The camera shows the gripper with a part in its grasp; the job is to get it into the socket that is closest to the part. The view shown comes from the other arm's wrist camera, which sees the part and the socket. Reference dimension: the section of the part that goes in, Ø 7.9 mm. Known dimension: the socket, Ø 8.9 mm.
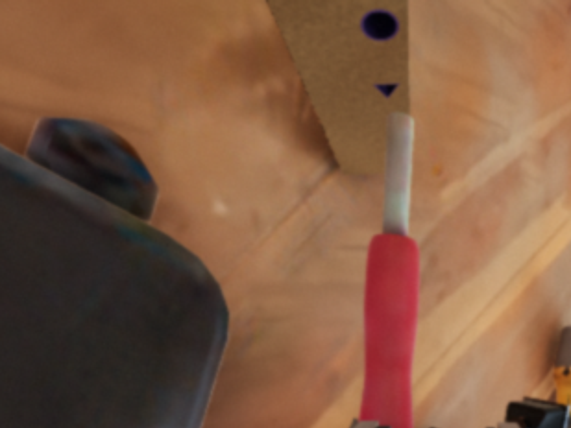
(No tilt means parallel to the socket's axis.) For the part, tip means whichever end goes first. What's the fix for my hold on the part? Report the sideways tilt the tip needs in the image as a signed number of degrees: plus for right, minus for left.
-8°

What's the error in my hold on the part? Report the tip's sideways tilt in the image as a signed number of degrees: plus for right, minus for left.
8°

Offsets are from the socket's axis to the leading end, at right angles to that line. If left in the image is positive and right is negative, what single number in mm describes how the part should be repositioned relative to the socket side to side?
+3.7 mm
